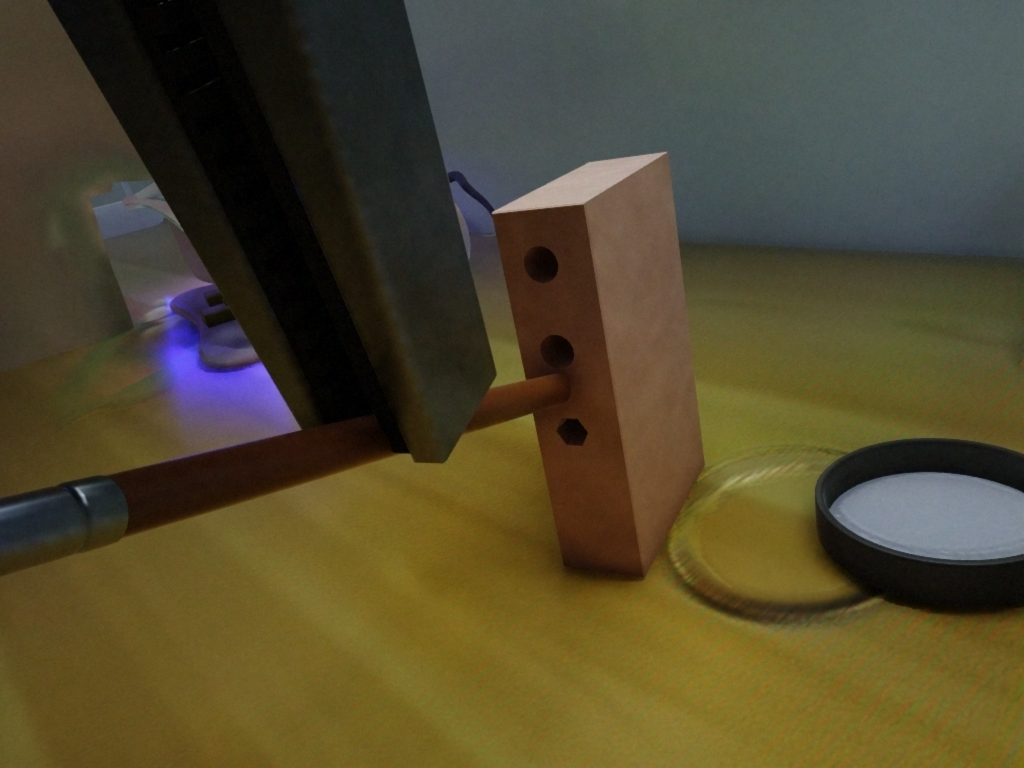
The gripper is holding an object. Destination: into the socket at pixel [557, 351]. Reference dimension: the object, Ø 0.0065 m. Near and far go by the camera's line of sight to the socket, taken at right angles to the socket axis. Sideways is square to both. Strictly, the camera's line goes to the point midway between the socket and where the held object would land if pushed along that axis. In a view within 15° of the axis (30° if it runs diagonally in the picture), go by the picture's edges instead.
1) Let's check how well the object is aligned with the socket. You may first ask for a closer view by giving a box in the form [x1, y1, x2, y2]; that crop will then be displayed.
[450, 340, 630, 520]
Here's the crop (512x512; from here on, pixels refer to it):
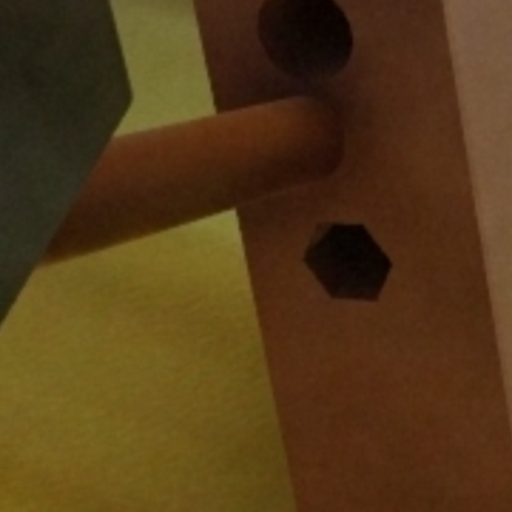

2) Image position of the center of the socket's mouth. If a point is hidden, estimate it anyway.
(304, 33)

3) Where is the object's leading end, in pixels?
(308, 139)

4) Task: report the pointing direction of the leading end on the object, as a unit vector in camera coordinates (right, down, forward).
[0.42, -0.09, 0.90]

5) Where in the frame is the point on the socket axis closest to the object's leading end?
(296, 41)

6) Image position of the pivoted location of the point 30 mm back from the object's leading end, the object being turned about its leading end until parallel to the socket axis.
(116, 336)

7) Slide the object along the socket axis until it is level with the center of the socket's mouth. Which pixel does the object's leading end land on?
(316, 131)

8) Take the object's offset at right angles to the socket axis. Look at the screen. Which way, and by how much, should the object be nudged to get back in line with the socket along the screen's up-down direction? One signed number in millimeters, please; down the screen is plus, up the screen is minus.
-5.8 mm

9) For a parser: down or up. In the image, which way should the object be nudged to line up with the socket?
up

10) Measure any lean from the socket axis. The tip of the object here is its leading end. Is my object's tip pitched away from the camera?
Yes.

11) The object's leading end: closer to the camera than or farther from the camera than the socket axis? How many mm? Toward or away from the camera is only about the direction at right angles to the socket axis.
Farther, 5.4 mm

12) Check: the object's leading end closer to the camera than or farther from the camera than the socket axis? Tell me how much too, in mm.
Farther, 5.4 mm

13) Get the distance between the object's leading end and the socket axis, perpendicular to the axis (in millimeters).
7.9 mm
